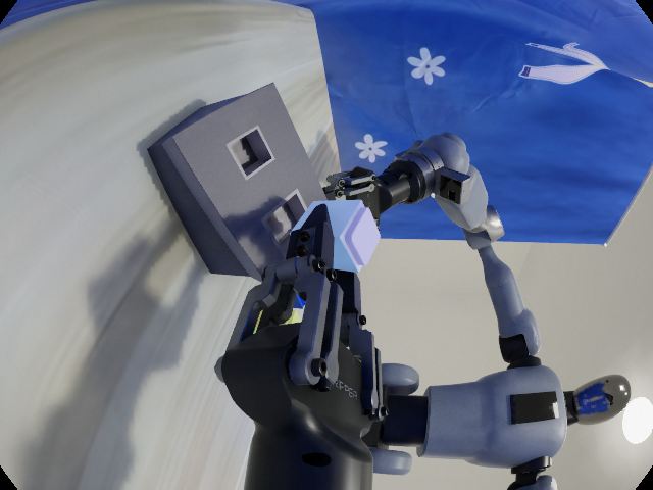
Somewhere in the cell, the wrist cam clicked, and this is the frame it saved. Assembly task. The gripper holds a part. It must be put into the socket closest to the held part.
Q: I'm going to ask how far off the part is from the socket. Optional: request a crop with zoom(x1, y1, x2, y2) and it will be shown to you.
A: zoom(250, 120, 440, 310)
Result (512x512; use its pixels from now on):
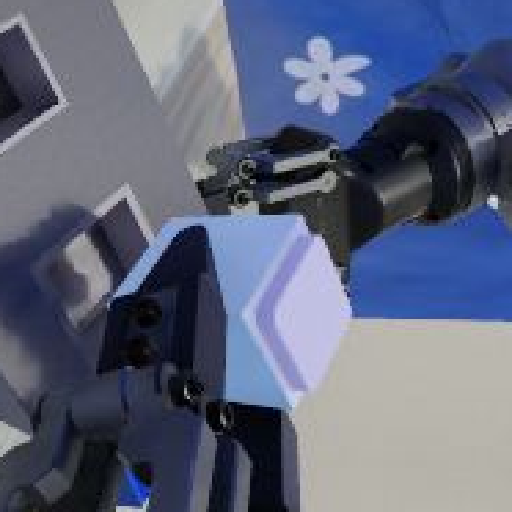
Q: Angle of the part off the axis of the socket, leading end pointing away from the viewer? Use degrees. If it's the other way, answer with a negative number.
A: -6
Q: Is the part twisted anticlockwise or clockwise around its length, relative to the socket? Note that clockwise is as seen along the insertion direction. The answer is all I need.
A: Anticlockwise
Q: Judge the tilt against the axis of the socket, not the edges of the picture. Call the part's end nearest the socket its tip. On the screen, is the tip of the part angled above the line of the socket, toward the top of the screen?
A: No
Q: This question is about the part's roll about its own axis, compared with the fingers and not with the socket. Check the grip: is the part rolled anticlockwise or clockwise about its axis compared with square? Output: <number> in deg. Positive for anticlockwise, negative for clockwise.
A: -1
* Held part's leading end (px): (168, 304)
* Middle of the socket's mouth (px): (110, 280)
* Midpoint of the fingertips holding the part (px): (225, 273)
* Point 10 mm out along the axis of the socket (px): (133, 284)
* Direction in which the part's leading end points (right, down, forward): [-0.79, -0.07, 0.61]
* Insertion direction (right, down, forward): [-0.71, -0.17, 0.69]
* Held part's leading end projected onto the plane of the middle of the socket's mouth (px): (113, 292)
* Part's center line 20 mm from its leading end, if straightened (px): (225, 316)
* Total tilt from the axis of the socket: 9°
